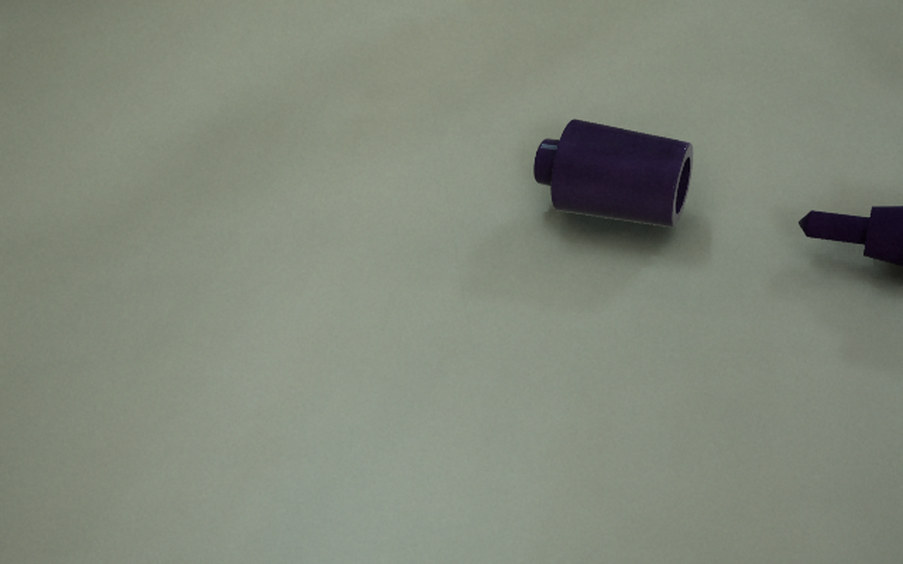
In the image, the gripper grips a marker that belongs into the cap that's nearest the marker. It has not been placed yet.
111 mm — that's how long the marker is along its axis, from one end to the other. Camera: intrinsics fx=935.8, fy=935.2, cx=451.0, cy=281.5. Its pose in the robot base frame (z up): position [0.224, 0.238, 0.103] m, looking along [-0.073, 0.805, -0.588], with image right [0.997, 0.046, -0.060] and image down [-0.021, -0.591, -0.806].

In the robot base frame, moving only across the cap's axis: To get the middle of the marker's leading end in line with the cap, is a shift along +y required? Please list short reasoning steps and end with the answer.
Move down in the image ≈ -3.0 mm, along [-0.20, -0.48, -0.86]
Move farther from the camera ≈ -0.2 mm, along [0.31, 0.80, -0.52]
y: -3.0 × -0.48 + -0.2 × 0.8 = 1.3 mm
=> yes
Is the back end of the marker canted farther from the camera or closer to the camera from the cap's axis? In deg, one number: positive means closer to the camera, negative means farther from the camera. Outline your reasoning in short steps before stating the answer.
If it were straight, the marker would be seen about 88° from end-on
It's seen about 86° from end-on
Its back end leans 88 - 86 = 2° closer to the camera, so its leading end points farther from the camera
=> +2
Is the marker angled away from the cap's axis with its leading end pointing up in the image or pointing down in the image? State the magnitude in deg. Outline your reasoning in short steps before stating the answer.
Leading end at (797, 222)
10 mm back along its center line: (855, 229)
If it were straight, that would be at (855, 232)
The difference has a component of 3.1 px up in the image
At about 5.56 px/mm, that's 3.1 / 5.56 = 0.6 mm
Its back end leans asin(0.6 / 10) = 3° that way, so its leading end points down in the image
=> down, 3°
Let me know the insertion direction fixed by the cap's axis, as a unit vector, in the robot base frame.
[-0.93, 0.37, 0.01]
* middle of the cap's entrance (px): (683, 185)
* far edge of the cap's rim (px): (687, 186)
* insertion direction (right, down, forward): [-0.91, -0.21, 0.36]
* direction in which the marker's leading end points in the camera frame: [-0.90, -0.16, 0.40]
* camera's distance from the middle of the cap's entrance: 18.7 cm
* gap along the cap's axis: 21.9 mm
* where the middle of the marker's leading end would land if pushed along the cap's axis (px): (680, 200)
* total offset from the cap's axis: 3.0 mm
